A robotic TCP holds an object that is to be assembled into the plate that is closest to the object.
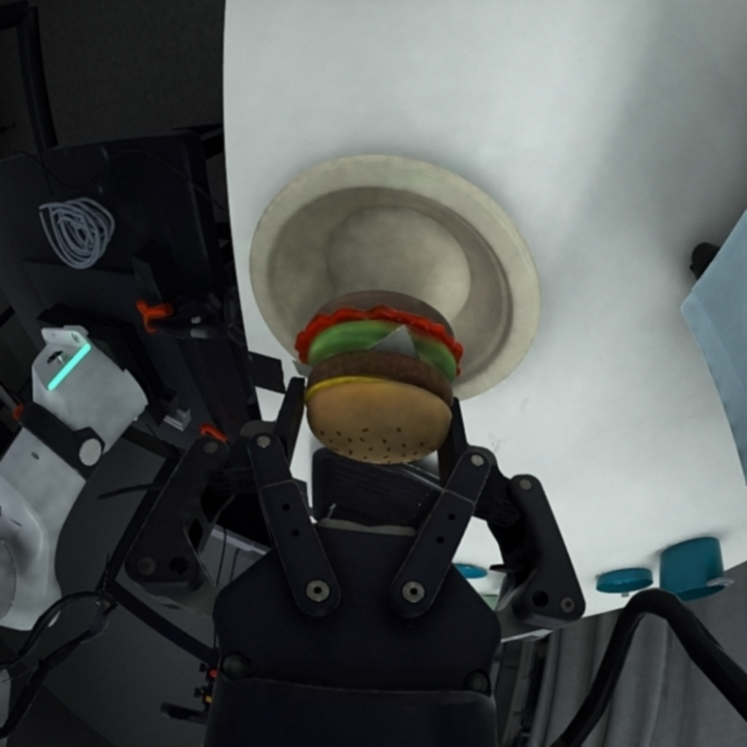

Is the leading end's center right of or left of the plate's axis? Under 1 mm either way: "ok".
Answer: Right
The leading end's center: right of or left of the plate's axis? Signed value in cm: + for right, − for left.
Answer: 0.32
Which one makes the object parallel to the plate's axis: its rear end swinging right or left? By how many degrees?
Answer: Left, 13°
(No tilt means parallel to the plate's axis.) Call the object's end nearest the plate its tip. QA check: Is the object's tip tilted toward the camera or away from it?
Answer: The tip is tilted 9° toward the camera.
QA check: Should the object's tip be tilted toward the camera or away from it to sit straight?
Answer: The tip should be tilted 9° away from the camera.
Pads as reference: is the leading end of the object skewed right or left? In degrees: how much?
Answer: Right, 1°
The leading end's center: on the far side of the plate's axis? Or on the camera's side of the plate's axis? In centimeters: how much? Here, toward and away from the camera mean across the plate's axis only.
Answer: Far side, 0.79 cm
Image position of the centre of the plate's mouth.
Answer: [385, 309]
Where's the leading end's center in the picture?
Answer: [381, 335]
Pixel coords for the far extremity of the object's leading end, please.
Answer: [364, 368]
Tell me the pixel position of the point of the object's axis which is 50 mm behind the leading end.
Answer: [371, 426]
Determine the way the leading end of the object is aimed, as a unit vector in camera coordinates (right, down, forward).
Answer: [0.10, -0.86, 0.50]
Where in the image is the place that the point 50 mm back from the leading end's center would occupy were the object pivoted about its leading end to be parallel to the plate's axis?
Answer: [350, 411]
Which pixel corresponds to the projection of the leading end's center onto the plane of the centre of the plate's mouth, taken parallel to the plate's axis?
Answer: [386, 322]
